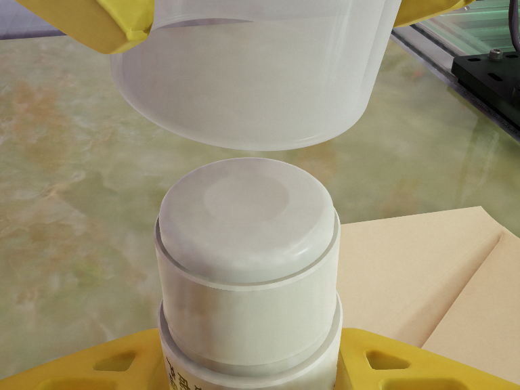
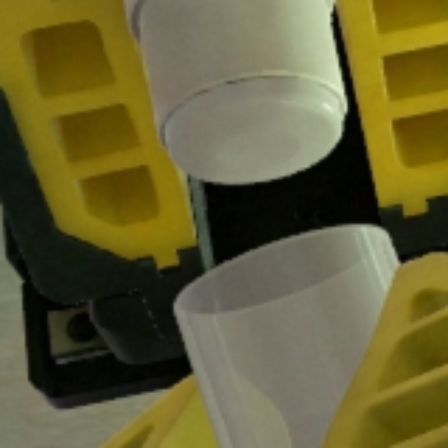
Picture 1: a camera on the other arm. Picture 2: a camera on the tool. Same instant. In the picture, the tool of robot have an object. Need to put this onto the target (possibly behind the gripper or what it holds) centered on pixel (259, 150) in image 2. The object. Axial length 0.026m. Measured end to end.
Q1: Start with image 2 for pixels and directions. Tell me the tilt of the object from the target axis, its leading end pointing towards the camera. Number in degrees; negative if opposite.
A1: +7
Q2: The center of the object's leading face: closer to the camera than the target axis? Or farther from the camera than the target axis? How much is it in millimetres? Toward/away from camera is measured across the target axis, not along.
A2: 0.2 mm farther
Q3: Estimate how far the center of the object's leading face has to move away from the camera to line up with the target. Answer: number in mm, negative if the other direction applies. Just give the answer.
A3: -0.2
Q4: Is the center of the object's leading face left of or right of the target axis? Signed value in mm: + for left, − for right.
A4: +0.3
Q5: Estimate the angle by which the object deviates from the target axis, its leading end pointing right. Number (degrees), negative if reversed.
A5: -8
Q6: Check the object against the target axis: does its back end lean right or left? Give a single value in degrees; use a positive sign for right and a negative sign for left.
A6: +8
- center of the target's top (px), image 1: [247, 196]
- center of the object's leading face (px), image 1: [242, 73]
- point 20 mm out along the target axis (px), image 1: [245, 25]
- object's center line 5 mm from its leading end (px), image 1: [248, 26]
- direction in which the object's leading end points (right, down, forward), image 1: [-0.13, 0.73, 0.68]
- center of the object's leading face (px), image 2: [281, 271]
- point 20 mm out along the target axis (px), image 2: [291, 309]
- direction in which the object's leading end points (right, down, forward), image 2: [-0.34, -0.92, 0.20]
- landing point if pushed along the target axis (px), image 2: [257, 152]
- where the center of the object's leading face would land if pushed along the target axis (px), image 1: [244, 196]
